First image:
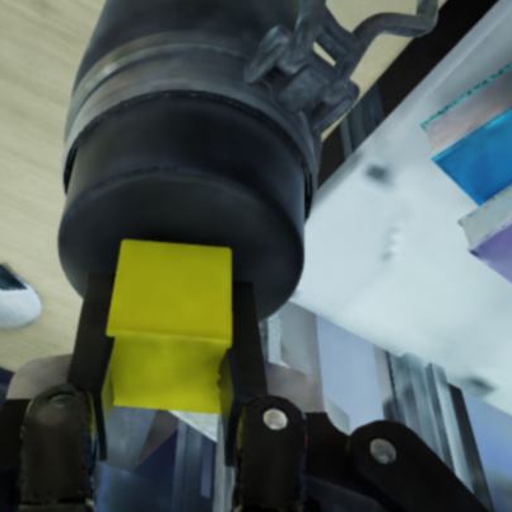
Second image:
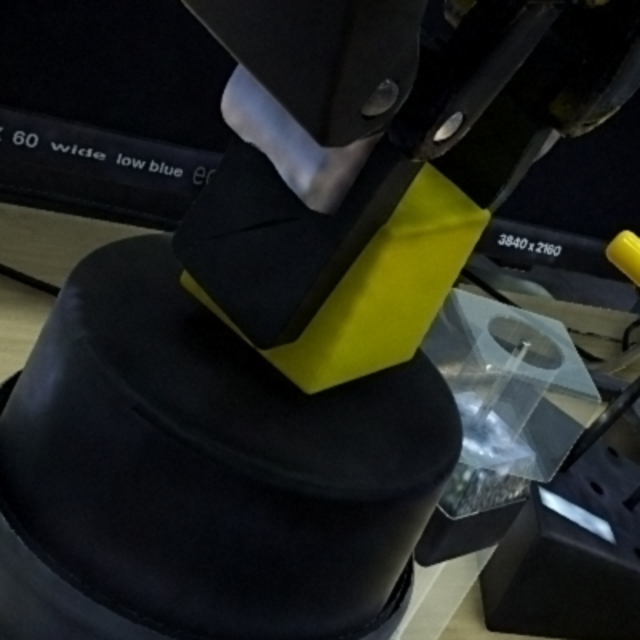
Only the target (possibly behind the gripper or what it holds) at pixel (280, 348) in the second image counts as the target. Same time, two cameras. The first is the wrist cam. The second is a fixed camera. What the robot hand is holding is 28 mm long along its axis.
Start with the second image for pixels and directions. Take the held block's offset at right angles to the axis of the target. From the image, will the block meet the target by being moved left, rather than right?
Yes
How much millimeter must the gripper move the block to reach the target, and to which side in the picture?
0.7 mm to the left
